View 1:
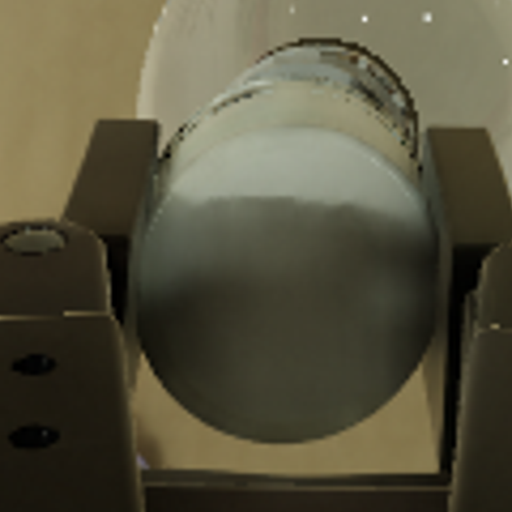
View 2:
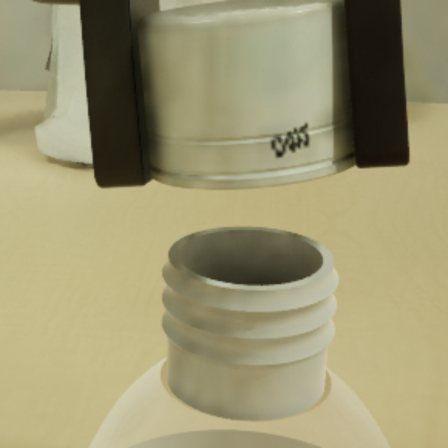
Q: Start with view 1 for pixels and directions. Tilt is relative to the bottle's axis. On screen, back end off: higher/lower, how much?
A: Lower, 4°
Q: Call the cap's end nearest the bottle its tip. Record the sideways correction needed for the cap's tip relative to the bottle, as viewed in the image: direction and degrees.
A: Right, 7°
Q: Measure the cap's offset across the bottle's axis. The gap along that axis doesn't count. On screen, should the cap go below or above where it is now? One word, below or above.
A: above
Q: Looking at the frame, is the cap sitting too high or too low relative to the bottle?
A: Too low
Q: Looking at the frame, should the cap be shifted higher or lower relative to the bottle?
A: Higher
